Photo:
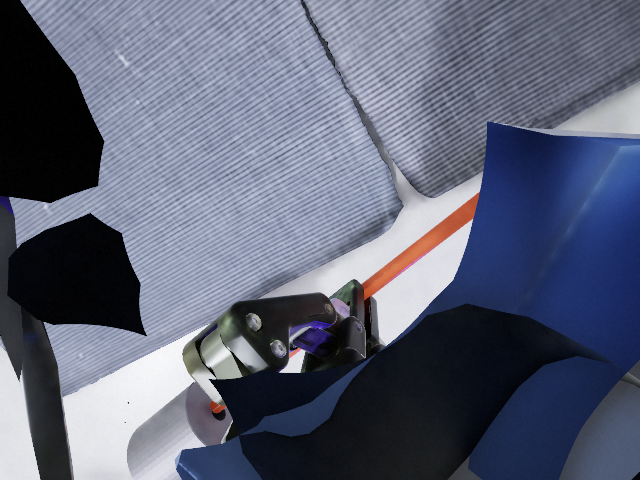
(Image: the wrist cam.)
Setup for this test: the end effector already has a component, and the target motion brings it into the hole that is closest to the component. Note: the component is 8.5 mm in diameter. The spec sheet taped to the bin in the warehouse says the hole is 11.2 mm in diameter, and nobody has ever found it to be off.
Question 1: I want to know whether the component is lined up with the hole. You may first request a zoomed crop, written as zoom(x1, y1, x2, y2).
zoom(150, 350, 250, 450)
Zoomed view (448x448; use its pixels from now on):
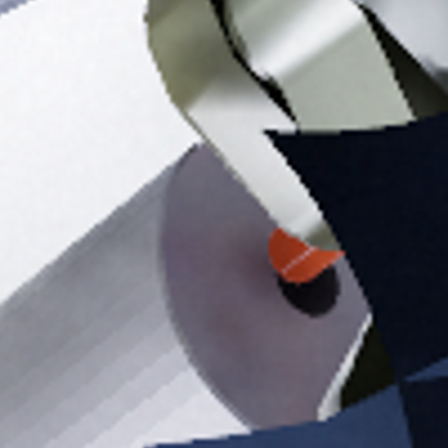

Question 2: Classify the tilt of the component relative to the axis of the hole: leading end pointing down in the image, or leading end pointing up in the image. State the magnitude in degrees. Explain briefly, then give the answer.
Leading end at [292, 254]
10 mm back along its center line: [339, 217]
If it were straight, that would be at [339, 218]
The difference has a component of 0.2 px up in the image
At about 7.38 px/mm, that's 0.2 / 7.38 = 0.0 mm
Its rear end leans asin(0.0 / 10) = 0° that way
Answer: 0 degrees

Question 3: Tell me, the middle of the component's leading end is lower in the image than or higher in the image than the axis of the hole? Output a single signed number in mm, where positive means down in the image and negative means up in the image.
-3.8
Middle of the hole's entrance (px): [307, 277]
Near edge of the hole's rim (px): [283, 295]
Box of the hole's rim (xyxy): [275, 239, 339, 316]
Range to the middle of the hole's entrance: 27.6 cm
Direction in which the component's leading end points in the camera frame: [-0.73, 0.62, 0.29]
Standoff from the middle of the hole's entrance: 1.5 mm
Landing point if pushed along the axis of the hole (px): [285, 259]
